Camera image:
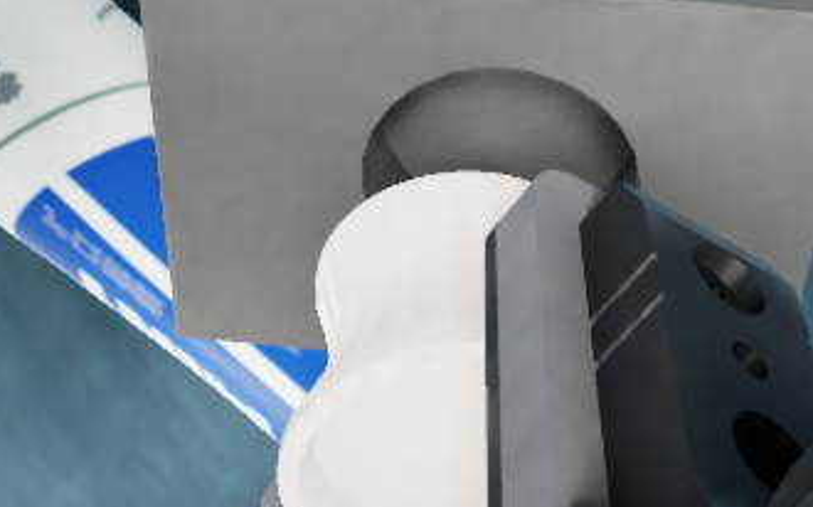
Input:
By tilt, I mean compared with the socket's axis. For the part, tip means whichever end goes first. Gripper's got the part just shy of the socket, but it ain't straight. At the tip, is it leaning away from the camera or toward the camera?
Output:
Toward
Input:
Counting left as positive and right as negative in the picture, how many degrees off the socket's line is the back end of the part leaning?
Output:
-9°
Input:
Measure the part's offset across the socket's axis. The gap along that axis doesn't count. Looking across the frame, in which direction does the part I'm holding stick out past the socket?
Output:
To the left.
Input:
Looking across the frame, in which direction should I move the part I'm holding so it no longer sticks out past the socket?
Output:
To the right.
